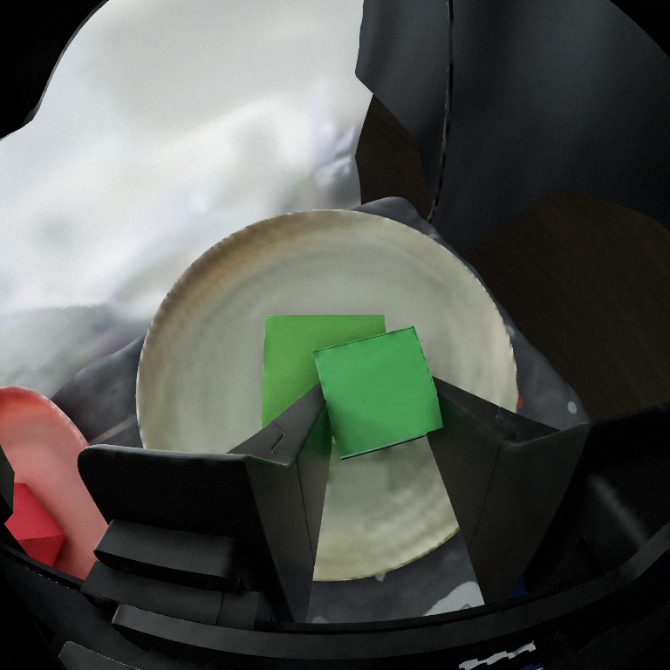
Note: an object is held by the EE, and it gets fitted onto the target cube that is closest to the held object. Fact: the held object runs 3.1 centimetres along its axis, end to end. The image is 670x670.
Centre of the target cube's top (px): (325, 372)
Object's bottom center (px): (372, 408)
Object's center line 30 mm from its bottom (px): (379, 388)
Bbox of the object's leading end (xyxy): [320, 358, 424, 460]
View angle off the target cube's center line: 16 deg
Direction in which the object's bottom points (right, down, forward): [0.03, 0.38, 0.92]
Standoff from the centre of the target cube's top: 5.4 mm
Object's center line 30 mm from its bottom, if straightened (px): (385, 389)
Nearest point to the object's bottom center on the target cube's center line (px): (325, 368)
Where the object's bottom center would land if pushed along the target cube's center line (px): (370, 410)
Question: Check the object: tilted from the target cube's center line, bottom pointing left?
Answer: No
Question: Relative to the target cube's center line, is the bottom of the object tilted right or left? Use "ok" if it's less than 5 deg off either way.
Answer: ok
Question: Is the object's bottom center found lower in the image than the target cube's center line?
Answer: Yes
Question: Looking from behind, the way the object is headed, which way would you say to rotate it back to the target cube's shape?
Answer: Clockwise.
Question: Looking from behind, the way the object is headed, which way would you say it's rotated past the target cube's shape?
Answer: Counterclockwise.
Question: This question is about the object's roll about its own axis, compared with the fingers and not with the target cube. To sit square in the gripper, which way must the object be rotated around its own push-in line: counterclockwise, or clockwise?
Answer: It must be rotated clockwise, by 12 degrees.
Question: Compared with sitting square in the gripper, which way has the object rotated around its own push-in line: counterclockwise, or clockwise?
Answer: It has rotated counterclockwise, by 12 degrees.
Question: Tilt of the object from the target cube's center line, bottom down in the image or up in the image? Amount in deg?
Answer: Down, 1 deg
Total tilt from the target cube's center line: 3 deg
